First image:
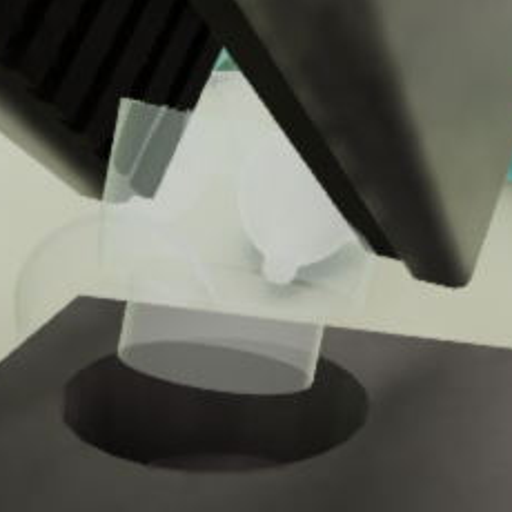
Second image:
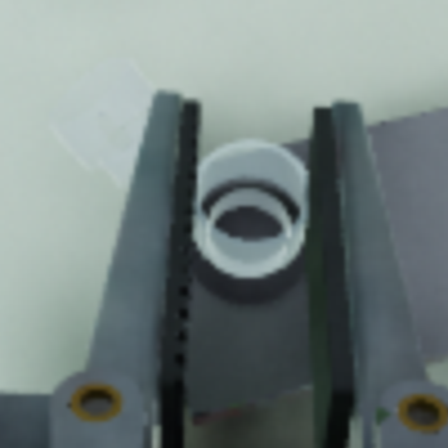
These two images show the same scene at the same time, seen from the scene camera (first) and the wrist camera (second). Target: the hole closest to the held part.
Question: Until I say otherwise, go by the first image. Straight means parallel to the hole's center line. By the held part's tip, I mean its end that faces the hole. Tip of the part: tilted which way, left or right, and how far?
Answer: 8° to the left

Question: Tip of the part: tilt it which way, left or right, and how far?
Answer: 8° to the right

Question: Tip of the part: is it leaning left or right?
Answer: Left.

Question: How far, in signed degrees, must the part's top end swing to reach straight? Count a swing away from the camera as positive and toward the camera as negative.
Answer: -11°
